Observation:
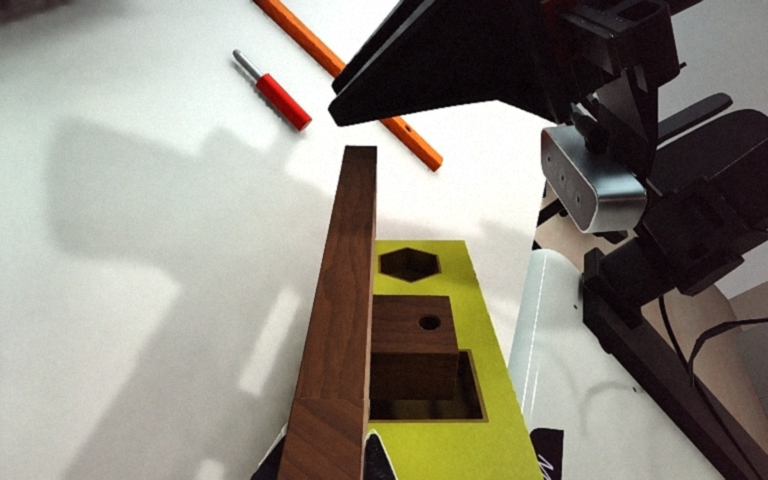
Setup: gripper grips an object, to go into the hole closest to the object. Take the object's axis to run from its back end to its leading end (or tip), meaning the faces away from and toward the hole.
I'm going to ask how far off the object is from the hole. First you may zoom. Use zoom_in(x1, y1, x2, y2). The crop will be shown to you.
zoom_in(270, 200, 550, 480)
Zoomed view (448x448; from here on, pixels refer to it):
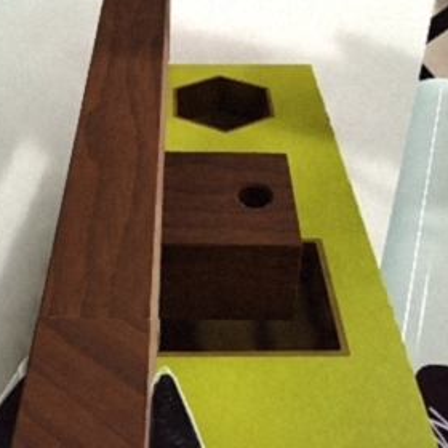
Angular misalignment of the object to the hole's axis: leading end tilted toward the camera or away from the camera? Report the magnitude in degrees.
Away, 3 degrees
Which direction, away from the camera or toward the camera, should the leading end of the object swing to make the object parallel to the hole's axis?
Toward
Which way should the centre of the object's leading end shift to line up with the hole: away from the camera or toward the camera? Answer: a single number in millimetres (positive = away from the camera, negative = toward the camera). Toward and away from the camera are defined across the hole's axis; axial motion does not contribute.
-3.4
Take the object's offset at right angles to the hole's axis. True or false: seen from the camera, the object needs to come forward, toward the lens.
True
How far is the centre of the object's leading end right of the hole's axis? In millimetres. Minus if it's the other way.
-7.1
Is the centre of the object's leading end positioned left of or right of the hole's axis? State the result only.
Left
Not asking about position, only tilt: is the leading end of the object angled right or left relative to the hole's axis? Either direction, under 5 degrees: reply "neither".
neither
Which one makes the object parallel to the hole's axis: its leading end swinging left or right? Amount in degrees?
Right, 1 degree
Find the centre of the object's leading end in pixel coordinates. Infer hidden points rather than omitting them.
[210, 267]
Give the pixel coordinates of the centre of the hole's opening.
[243, 292]
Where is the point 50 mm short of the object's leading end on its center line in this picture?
[219, 64]
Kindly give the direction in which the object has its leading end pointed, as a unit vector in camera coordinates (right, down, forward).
[-0.02, 0.86, 0.52]
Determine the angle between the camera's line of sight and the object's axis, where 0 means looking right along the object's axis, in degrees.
45 degrees
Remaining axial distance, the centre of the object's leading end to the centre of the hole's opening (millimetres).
3.0 mm
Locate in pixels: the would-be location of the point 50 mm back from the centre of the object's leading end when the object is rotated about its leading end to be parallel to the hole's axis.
[215, 56]
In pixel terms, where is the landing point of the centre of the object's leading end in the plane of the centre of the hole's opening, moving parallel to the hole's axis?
[209, 278]
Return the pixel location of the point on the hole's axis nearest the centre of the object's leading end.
[243, 281]
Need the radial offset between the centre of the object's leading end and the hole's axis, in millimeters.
7.9 mm
